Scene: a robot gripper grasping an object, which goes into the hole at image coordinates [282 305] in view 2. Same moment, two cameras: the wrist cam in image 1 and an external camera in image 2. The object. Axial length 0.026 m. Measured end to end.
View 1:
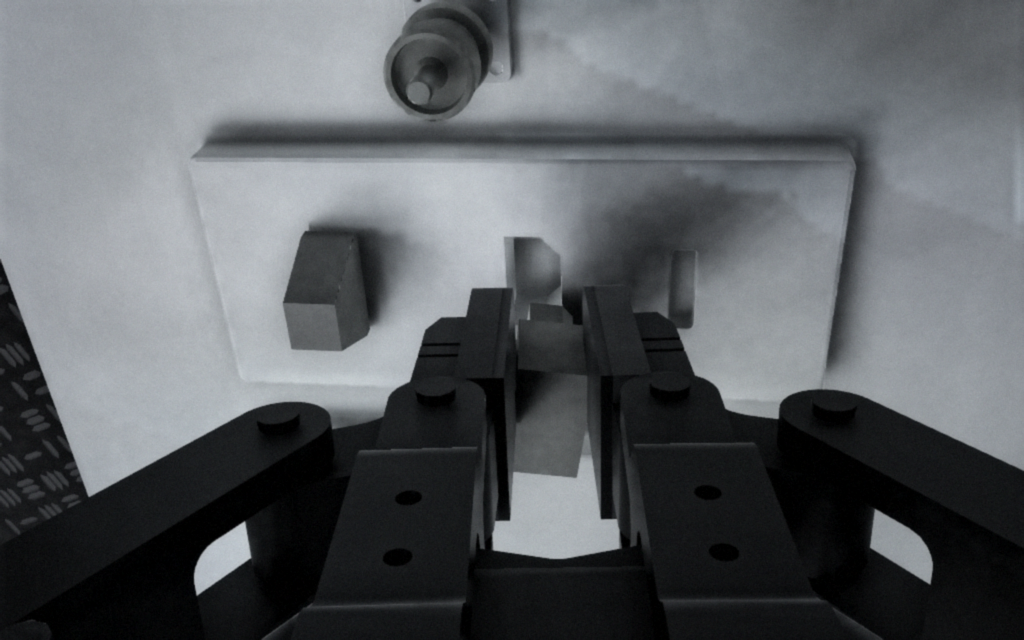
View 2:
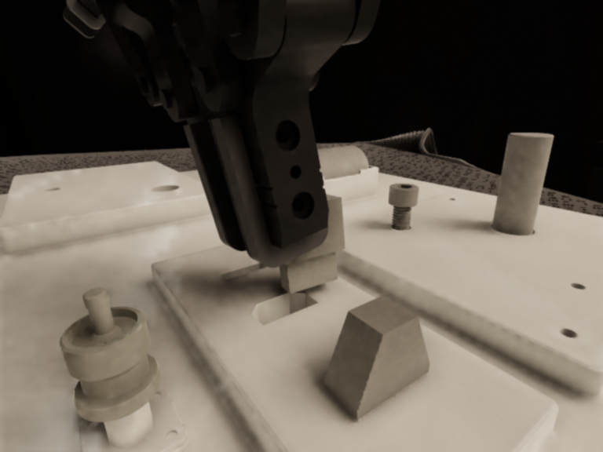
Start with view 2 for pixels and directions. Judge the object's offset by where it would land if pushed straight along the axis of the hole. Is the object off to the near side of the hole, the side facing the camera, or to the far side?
far

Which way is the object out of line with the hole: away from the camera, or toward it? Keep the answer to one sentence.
It is out of line away from the camera.

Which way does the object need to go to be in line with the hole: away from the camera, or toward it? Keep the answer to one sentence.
It needs to go toward the camera.

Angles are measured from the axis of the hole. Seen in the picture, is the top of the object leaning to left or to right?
left

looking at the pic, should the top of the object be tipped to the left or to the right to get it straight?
right

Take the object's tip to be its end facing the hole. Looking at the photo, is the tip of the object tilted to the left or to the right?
To the right.

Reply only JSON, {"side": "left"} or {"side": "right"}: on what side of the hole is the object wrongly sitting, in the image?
{"side": "right"}

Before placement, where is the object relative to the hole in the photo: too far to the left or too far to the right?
It's too far to the right.

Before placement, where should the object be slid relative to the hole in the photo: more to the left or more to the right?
It should be slid more to the left.

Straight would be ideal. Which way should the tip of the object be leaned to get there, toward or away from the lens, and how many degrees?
Away from the lens, 5°
